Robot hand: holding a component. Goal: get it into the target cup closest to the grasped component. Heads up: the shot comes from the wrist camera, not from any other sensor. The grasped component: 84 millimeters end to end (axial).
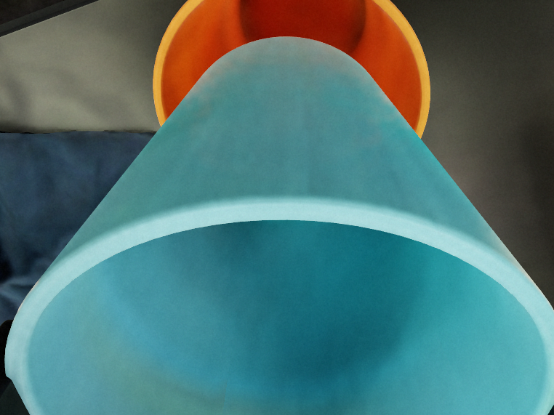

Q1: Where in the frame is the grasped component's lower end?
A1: (285, 134)
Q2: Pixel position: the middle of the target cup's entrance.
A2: (289, 110)
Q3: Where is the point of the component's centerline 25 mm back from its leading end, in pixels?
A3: (285, 186)
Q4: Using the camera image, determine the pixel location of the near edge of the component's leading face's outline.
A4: (300, 35)
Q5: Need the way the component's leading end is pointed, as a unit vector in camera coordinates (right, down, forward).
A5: [0.02, -0.61, 0.79]
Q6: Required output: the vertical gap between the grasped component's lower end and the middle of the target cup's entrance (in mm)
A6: 9
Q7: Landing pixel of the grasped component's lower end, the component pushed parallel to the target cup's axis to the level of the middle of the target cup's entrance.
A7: (288, 119)
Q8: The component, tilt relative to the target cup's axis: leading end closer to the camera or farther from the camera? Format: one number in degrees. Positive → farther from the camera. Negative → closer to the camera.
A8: 2
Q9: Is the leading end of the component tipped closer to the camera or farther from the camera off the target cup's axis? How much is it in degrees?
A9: 2 degrees farther
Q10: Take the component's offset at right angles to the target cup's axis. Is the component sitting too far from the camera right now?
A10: Yes
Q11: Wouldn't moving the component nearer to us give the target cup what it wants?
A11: Yes
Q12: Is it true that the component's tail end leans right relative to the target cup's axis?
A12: Yes
